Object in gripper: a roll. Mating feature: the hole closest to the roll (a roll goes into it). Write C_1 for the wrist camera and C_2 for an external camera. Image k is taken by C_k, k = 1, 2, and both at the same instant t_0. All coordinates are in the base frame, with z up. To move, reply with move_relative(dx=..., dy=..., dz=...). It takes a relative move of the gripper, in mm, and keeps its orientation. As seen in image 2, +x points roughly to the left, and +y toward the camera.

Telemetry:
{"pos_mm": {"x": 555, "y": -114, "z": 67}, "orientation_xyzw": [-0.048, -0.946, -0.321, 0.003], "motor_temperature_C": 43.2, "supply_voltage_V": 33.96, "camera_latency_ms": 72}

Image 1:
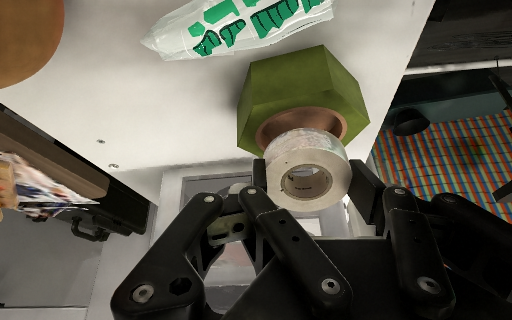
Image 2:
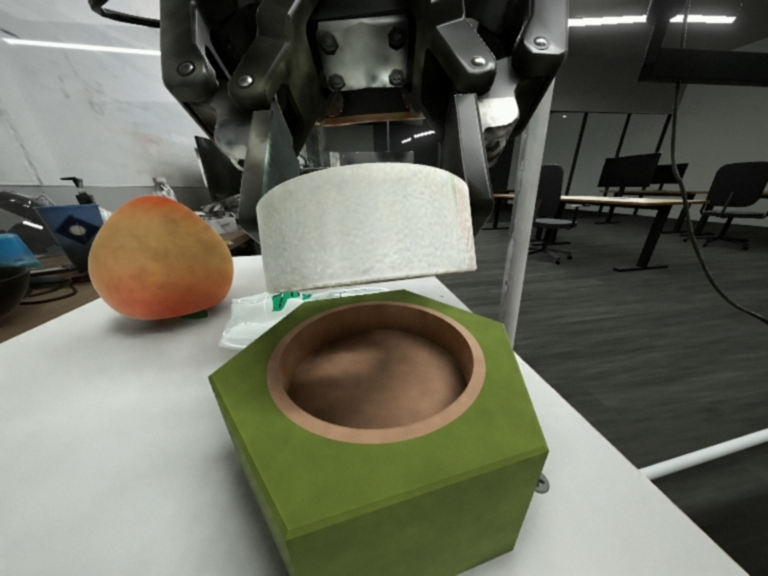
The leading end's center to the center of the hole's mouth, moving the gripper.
move_relative(dx=0, dy=0, dz=-21)
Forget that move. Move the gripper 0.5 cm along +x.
move_relative(dx=5, dy=0, dz=0)
